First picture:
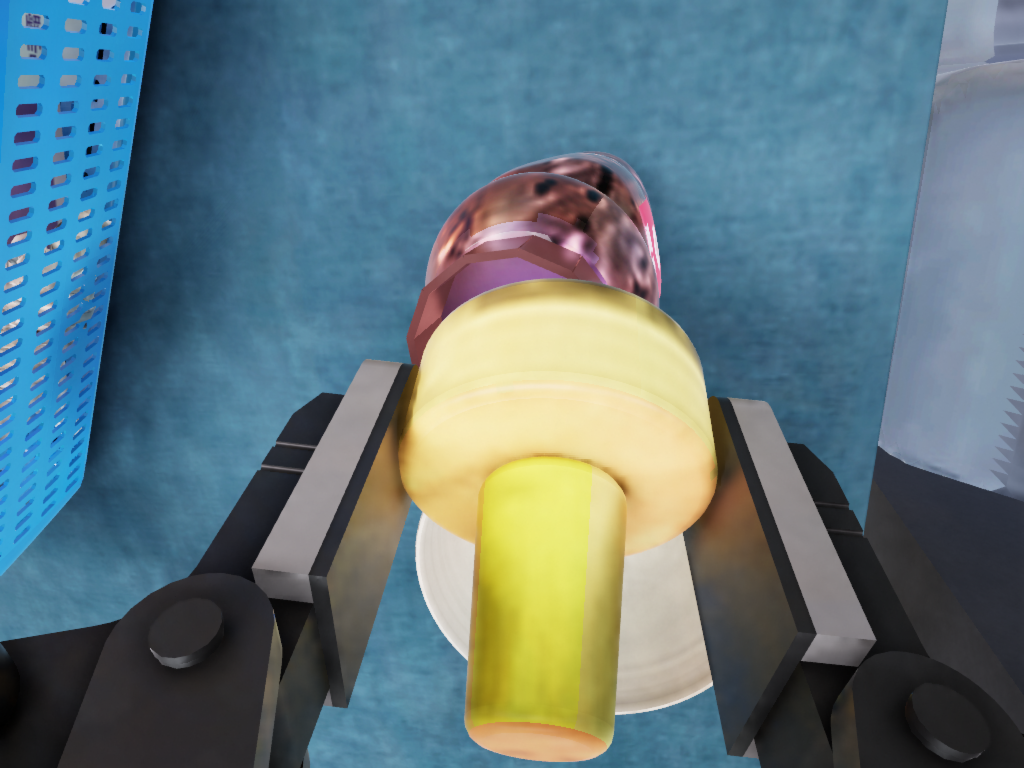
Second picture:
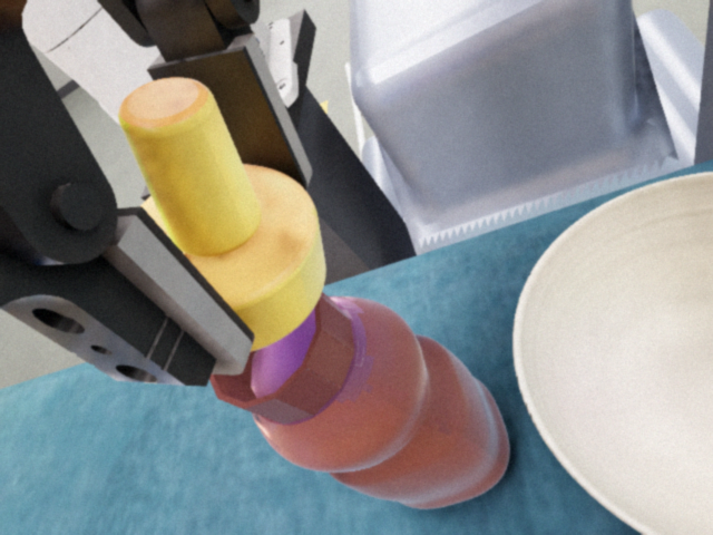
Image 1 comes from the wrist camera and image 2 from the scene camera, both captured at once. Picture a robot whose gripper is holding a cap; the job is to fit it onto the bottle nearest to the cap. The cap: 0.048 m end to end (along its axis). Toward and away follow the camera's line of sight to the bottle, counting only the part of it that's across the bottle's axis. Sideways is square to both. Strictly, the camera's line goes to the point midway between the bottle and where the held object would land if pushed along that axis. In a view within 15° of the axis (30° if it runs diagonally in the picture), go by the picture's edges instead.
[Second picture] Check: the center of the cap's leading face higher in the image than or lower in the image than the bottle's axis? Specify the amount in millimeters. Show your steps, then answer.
Leading end at [241, 280], bottle at [260, 334]
Gap along the axis ≈ 10.2 mm
Pushed straight on, it lands at [268, 298]
Its miss has a component of 34.4 px up in the image
Scale that way ≈ 4.09 px/mm
Offset = 34.4 / 4.09 = 8.4 mm
Final answer: higher, 8.4 mm
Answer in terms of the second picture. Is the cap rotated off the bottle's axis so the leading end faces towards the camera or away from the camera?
away
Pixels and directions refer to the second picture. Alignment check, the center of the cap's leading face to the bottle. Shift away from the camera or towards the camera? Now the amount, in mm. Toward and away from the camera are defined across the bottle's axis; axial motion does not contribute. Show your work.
The second picture: leading end at [241, 280], bottle at [260, 334]
The first picture: leading end at [559, 382], bottle at [507, 354]
Let g be the gap along the axis, d the offset away from the second picture's camera, and s the offset downward in the second picture
s ≈ -8.4 mm
In the second picture it looks 10.8 mm out along the axis: 0.74 g + 0.67 d + 0.03 s = 10.8
In the first picture it looks -0.6 mm out along the axis: 0.37 g - 0.93 d - 0.07 s = -0.6
Solving: g = 10.1 mm, d = 5.3 mm
Final answer: towards, 5.3 mm
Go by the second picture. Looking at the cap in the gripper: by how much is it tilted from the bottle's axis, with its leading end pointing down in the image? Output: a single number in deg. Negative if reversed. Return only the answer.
18
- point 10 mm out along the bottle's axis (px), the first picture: [494, 375]
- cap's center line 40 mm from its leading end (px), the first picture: [542, 661]
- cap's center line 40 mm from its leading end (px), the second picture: [181, 141]
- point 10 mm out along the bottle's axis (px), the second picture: [232, 318]
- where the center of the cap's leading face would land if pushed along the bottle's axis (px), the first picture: [566, 360]
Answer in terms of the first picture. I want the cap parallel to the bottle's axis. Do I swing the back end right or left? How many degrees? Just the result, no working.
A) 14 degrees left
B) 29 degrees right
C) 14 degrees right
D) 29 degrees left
A
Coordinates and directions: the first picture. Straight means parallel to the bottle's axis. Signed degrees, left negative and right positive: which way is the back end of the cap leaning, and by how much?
+14°
